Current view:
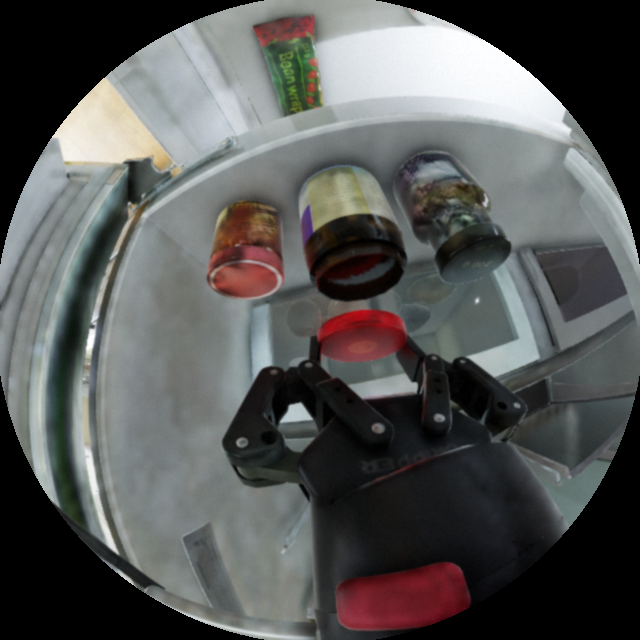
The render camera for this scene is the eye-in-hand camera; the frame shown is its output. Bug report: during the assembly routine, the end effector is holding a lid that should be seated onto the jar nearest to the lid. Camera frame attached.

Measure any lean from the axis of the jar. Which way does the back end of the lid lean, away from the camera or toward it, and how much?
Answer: Toward the camera, 10.8 degrees.
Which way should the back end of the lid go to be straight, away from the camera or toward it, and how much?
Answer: Away from the camera, 10.8 degrees.
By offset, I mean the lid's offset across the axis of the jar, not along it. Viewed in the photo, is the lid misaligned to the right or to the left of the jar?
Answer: Left
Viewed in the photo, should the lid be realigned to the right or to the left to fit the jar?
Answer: Right
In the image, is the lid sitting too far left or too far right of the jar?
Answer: Left
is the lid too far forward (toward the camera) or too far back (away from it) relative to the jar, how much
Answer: too far back, 33.2 mm
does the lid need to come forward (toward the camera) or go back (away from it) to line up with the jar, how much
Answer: forward, 33.2 mm
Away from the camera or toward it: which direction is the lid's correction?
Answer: Toward the camera.
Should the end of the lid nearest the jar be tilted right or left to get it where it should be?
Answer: left
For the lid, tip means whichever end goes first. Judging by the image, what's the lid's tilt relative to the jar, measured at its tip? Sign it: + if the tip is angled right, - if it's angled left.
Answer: 3.4°
